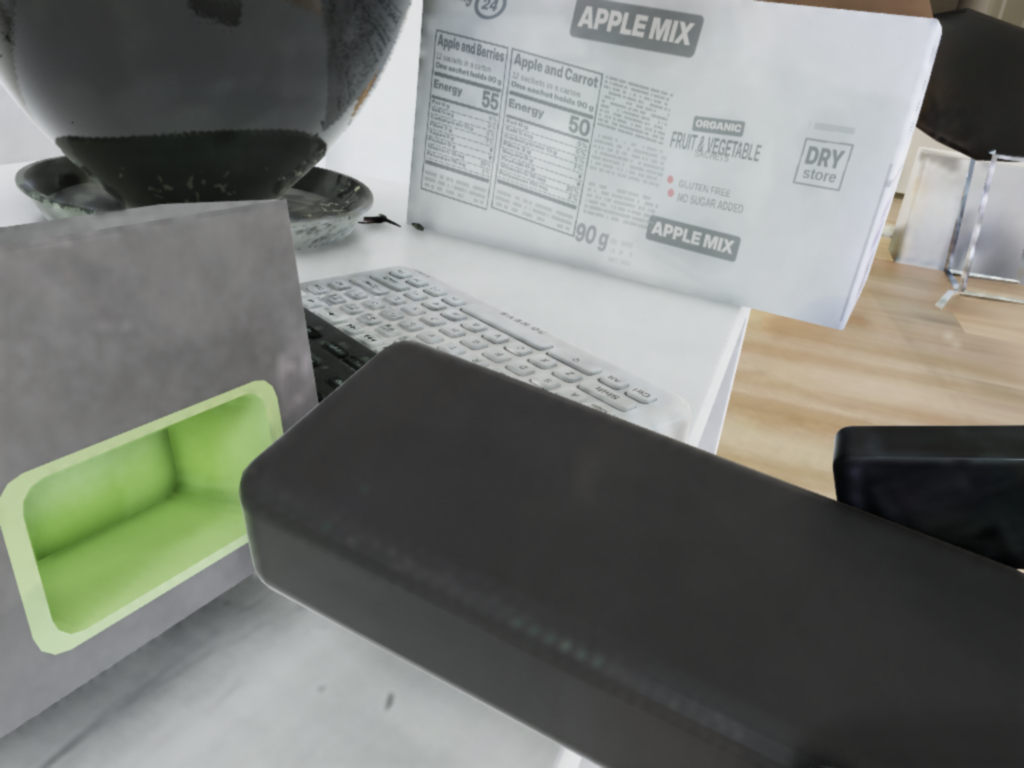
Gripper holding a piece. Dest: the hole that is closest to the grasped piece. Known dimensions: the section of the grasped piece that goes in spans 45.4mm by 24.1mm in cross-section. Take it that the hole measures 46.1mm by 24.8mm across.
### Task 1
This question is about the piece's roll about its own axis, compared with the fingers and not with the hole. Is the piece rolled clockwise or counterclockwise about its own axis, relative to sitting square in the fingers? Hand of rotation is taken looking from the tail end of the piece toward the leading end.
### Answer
Clockwise
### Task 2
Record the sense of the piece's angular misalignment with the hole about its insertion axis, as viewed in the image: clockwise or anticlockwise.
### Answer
anticlockwise
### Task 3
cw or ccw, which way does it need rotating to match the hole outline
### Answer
cw
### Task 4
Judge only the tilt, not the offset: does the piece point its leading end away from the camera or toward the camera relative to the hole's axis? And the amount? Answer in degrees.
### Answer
11° toward
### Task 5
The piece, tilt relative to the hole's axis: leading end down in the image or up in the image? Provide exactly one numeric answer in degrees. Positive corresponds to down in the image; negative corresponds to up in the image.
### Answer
-13
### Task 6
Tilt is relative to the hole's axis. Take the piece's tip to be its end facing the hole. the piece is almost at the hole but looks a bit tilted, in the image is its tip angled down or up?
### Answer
its tip is angled up.
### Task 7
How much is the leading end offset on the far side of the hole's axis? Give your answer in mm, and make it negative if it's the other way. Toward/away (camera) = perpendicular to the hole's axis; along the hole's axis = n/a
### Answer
+14
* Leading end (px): [323, 445]
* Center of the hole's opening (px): [171, 501]
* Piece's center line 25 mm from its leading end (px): [449, 501]
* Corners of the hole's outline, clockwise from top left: [15, 488], [262, 387], [284, 511], [59, 645]
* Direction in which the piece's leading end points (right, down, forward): [-0.88, -0.34, 0.34]
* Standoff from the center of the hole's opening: 17 mm
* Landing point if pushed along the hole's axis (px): [251, 434]
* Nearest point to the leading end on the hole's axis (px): [247, 518]
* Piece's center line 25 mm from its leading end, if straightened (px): [446, 463]
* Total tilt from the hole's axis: 17°
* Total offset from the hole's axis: 19 mm
